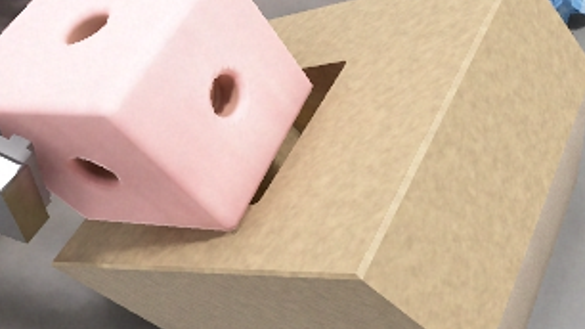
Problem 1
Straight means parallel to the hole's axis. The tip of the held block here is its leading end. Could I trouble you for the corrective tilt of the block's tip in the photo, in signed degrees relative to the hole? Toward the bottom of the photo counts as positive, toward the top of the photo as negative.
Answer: -6°
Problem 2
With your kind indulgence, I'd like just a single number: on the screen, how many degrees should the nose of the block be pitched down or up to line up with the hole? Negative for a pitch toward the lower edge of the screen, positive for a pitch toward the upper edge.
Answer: +6°
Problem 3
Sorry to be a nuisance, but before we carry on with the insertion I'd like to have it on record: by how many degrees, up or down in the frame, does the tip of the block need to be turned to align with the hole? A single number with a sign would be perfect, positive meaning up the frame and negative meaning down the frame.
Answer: +6°
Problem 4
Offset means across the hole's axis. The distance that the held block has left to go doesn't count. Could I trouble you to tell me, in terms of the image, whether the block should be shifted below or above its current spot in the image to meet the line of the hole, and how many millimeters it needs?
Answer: Above, 6.7 mm
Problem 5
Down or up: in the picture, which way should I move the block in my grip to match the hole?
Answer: up
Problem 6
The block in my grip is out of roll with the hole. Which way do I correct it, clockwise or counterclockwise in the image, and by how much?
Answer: Clockwise, by 5°.
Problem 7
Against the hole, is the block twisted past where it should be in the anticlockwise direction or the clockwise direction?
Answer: anticlockwise
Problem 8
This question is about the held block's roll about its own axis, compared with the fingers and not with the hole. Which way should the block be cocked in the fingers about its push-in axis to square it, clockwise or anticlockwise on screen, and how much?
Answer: clockwise, 7°
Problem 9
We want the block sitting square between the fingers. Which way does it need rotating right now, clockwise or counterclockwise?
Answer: It needs rotating clockwise, by 7°.
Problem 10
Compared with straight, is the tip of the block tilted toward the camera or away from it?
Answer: The tip is tilted 15° away from the camera.
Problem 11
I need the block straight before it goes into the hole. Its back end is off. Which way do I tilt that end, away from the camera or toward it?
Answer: Away from the camera.
